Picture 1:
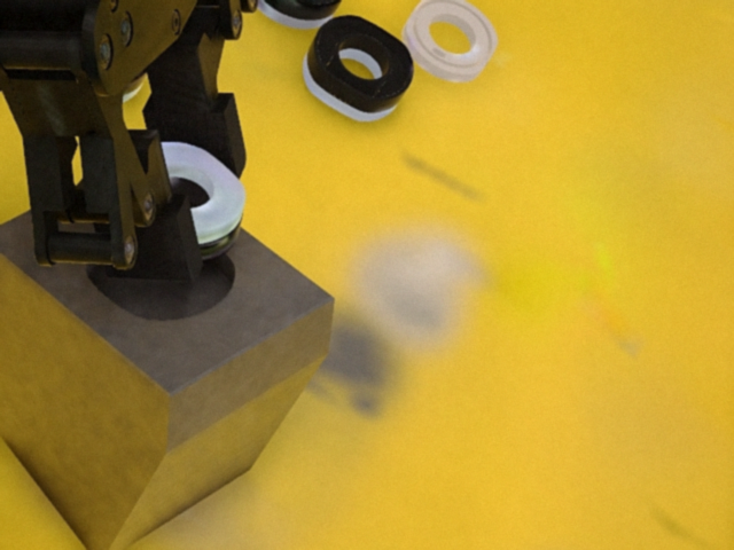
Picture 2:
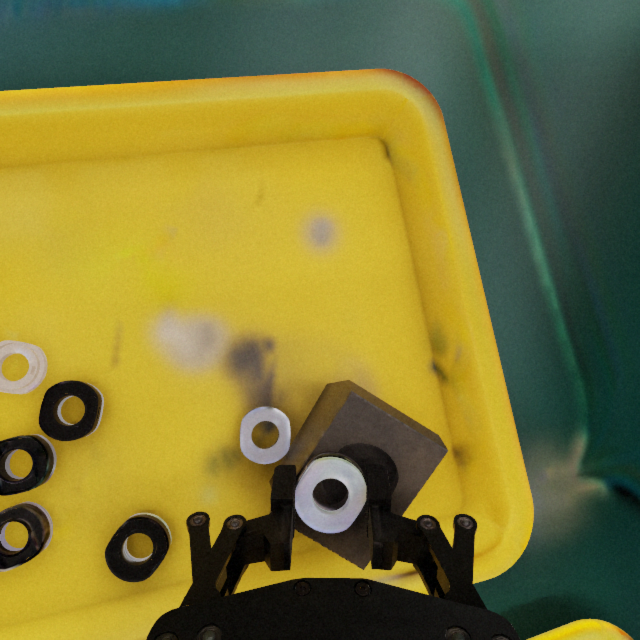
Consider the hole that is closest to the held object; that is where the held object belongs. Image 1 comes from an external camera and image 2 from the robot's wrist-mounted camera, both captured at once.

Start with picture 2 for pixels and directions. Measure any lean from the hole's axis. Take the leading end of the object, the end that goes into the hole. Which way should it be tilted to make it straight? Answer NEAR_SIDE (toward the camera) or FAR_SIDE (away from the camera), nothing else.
NEAR_SIDE
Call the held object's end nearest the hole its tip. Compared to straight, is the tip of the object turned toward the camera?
No
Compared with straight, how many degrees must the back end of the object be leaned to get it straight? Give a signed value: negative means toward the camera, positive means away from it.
+7°
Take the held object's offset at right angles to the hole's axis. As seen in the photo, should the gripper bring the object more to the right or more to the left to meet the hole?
It should bring it more to the right.
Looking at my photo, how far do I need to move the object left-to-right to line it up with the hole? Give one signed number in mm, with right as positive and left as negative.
+11.6 mm
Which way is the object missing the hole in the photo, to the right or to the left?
It's missing it to the left.
